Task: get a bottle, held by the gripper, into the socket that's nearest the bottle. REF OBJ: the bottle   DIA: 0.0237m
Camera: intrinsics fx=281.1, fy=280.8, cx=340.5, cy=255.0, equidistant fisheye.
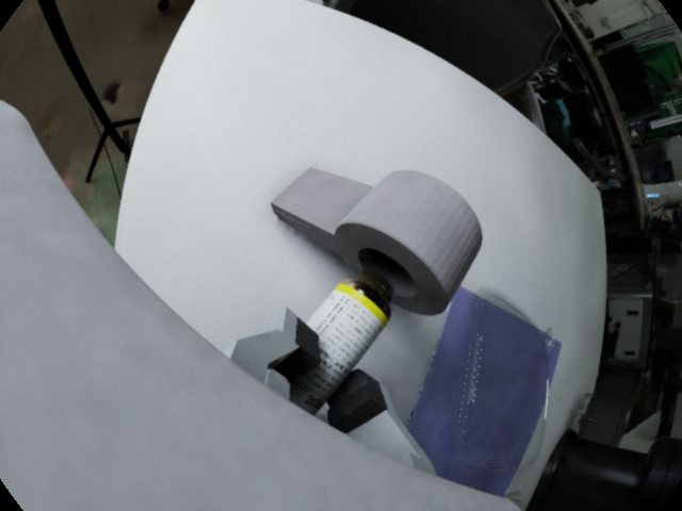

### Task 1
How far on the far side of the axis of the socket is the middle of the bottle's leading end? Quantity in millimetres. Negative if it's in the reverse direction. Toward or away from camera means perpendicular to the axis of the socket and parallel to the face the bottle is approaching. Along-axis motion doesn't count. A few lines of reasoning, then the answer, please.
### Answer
Leading end at (378, 283), socket at (386, 273)
Gap along the axis ≈ 3.0 mm
Pushed straight in, it lands at (383, 277)
Its miss has a component of 5.1 px further from the camera
Scale that way ≈ 0.99 px/mm
Offset = 5.1 / 0.99 = 5.2 mm
Answer: +5.2
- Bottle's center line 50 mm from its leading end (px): (295, 386)
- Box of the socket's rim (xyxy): [358, 248, 417, 297]
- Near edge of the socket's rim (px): (396, 261)
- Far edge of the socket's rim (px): (379, 283)
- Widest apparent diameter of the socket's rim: 71 px
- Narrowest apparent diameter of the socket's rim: 28 px
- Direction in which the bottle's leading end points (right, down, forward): [0.62, -0.72, 0.33]
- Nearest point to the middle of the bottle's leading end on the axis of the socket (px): (382, 279)
